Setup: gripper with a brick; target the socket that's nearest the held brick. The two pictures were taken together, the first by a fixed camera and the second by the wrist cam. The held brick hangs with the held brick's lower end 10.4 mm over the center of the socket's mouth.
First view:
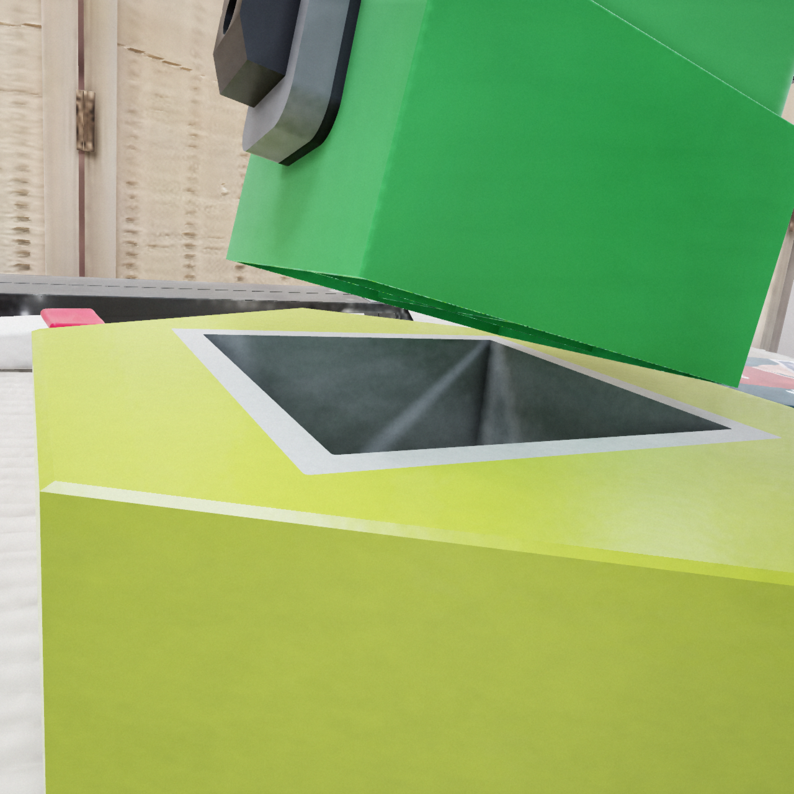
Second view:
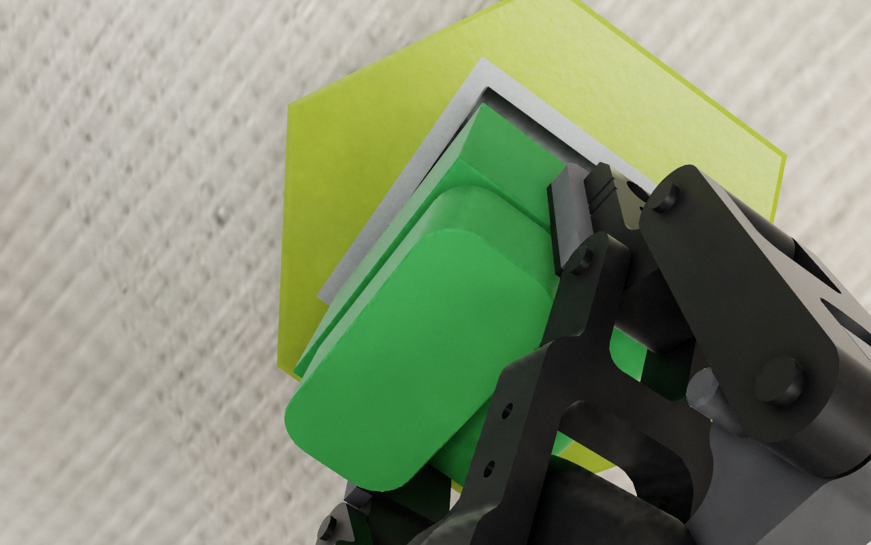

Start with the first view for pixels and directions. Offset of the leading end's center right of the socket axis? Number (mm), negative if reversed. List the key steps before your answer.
Leading end at (454, 316), socket at (440, 376)
Gap along the axis ≈ 10.4 mm
Pushed straight in, it lands at (446, 377)
Its miss has a component of 6.3 px right
Scale that way ≈ 5.95 px/mm
Offset = 6.3 / 5.95 = 1.1 mm
Final answer: 1.1

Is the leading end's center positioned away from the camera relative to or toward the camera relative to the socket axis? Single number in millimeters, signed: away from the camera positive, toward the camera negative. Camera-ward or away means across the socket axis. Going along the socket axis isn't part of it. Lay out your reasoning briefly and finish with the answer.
The first view: leading end at (454, 316), socket at (440, 376)
The second view: leading end at (509, 279), socket at (515, 268)
Let g be the gap along the axis, d the offset away from the first view's camera, and s the offset to the right in the first view
s ≈ 1.1 mm
In the first view it looks 10.1 mm out along the axis: 0.98 g + 0.22 d = 10.1
In the second view it looks 2.9 mm out along the axis: 0.26 g + 0.86 d + 0.44 s = 2.9
Solving: g = 10.4 mm, d = -0.3 mm
Final answer: -0.3

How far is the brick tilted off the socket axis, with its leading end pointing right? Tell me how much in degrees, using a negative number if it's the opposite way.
-8

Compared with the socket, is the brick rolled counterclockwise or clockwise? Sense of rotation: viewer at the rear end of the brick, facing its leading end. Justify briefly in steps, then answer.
Across its leading end, its midline runs from (274, 265) to (593, 356)
Matched to the socket, that would run from (276, 265) to (590, 355)
So it's rolled about 2° clockwise
Final answer: clockwise

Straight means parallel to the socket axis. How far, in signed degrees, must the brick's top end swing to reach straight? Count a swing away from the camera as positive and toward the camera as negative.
-10°
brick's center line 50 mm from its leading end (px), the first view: (537, 7)
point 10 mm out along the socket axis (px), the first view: (447, 318)
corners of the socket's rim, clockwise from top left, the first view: (202, 334), (490, 339), (734, 429), (332, 455)
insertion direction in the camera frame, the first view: [-0.11, 0.96, 0.25]
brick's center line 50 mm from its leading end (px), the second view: (485, 398)
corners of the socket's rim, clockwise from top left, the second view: (486, 85), (701, 242), (540, 434), (340, 292)
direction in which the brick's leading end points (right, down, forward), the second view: [0.17, -0.45, 0.88]
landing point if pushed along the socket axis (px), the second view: (510, 268)
